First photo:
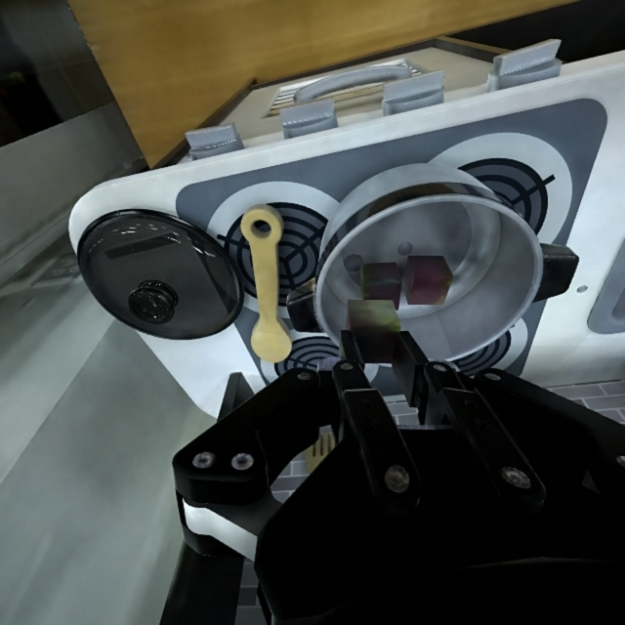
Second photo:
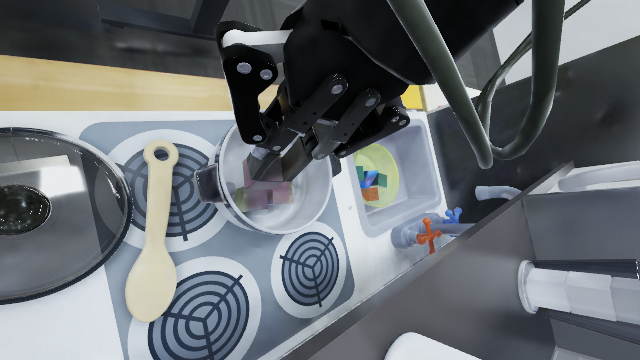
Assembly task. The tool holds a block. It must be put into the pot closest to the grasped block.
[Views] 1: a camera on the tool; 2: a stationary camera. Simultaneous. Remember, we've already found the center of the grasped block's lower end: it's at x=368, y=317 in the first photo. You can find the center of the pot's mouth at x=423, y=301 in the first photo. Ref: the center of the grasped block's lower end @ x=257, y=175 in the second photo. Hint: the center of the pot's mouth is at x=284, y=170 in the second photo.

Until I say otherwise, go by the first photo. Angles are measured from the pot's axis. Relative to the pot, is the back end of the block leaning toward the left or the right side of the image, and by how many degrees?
Toward the right side, 2 degrees
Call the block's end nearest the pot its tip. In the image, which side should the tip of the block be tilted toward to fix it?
Right
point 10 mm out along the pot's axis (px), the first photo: x=427, y=313
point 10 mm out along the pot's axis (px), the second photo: x=289, y=168
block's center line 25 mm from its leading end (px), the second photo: x=269, y=166
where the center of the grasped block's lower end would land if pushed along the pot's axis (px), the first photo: x=367, y=311
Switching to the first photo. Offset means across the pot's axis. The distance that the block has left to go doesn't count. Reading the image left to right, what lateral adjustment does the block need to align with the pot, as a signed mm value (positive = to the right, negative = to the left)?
+32.4 mm
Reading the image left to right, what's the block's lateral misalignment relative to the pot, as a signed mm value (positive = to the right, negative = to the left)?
-32.4 mm
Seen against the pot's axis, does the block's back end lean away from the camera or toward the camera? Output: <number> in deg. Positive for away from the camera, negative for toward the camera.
-8
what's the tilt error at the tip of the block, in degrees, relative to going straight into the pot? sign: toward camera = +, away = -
-8°
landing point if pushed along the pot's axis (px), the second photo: x=254, y=176
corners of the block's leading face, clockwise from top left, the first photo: x=347, y=299, x=392, y=299, x=387, y=334, x=345, y=334
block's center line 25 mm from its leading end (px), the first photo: x=373, y=345
